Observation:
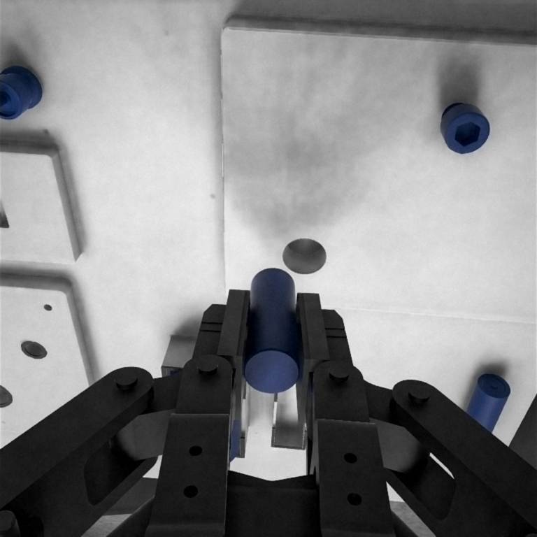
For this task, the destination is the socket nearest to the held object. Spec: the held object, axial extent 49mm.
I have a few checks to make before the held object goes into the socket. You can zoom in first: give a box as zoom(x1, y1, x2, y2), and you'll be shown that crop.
zoom(170, 170, 450, 450)
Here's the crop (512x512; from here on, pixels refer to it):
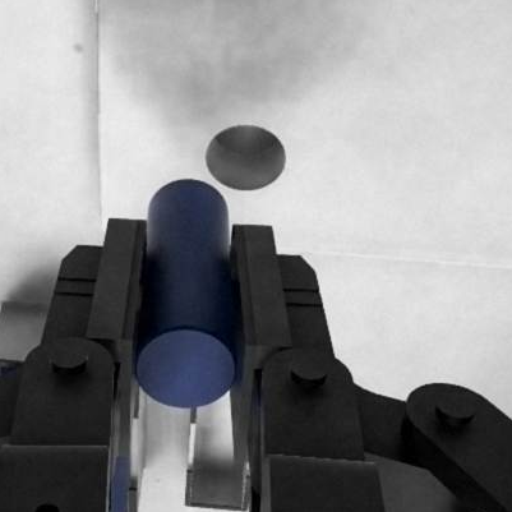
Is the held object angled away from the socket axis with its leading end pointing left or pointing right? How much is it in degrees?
left, 3°
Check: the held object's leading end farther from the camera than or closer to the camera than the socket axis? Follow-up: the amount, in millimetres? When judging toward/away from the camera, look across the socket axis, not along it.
farther, 2.9 mm
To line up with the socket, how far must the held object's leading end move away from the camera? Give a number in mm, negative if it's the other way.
-2.9
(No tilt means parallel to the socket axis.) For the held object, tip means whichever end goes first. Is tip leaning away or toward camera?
away
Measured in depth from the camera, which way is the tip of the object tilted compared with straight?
Away from the camera
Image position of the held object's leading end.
[187, 213]
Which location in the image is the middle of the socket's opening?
[245, 158]
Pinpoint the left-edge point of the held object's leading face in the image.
[147, 211]
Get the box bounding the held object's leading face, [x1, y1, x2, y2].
[147, 178, 228, 247]
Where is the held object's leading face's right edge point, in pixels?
[228, 215]
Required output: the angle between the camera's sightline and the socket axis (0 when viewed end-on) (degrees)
35°
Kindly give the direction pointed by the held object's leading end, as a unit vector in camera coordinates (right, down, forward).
[0.01, -0.46, 0.89]
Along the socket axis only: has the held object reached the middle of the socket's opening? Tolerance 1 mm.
no
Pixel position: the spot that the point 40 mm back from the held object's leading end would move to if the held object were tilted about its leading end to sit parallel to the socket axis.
[170, 363]
